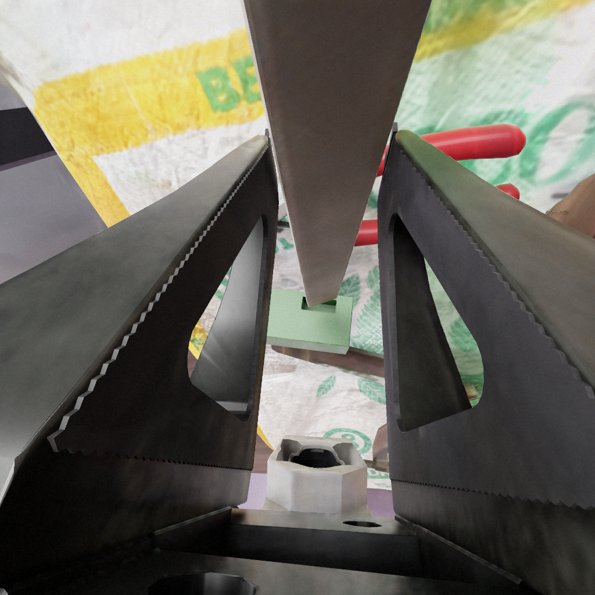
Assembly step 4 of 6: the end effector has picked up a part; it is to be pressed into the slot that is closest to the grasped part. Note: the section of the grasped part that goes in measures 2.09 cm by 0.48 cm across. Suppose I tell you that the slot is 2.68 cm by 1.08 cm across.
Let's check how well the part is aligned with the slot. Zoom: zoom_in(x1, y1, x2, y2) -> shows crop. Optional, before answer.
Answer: zoom_in(260, 200, 400, 340)
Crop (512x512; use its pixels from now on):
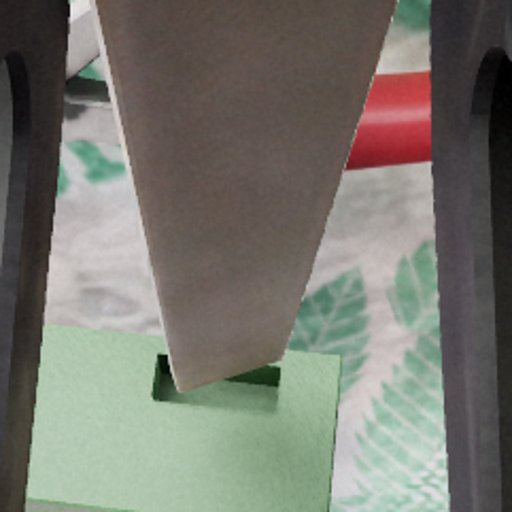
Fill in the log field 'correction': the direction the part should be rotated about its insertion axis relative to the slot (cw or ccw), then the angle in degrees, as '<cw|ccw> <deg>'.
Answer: cw 24.9
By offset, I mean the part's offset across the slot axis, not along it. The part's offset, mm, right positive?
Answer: 2.3 mm
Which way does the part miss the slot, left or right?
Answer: right
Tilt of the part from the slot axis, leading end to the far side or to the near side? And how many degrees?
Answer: Far side, 7.1°
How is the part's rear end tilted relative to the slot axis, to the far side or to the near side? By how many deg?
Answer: Near side, 7.1°
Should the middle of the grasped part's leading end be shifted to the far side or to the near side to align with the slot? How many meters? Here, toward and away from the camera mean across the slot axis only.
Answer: Far side, 0.0071 m
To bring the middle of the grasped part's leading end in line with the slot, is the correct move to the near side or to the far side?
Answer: Far side
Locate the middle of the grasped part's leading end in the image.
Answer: (227, 365)
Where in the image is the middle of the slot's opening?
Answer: (216, 383)
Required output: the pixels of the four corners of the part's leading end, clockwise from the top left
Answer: (170, 370), (276, 336), (285, 360), (178, 394)
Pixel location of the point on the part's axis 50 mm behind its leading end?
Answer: (230, 290)
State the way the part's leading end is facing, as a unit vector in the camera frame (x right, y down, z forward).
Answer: [0.07, 0.22, 0.97]
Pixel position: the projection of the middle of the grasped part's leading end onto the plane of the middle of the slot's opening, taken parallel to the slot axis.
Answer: (226, 415)
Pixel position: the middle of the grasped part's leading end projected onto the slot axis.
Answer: (216, 330)
